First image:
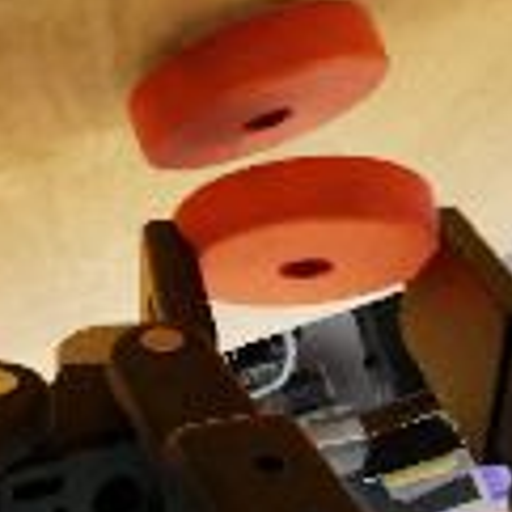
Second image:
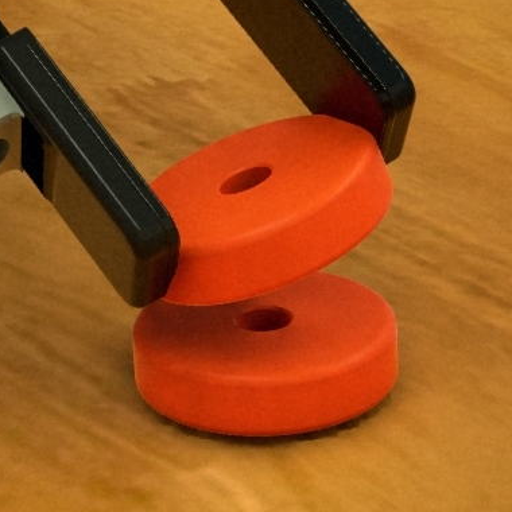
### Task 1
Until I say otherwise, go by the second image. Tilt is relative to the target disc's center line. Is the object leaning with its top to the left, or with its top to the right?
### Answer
Top to the left
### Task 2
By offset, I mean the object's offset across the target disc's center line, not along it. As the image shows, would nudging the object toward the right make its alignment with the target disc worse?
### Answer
Yes
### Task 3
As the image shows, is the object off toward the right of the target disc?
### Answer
Yes
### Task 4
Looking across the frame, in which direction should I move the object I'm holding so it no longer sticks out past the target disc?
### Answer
To the left.
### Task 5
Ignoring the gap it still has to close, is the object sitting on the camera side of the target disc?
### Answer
Yes
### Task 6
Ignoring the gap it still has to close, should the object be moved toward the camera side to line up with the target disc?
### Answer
No
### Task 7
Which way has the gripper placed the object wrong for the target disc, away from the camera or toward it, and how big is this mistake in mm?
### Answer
Toward the camera, 1 mm.
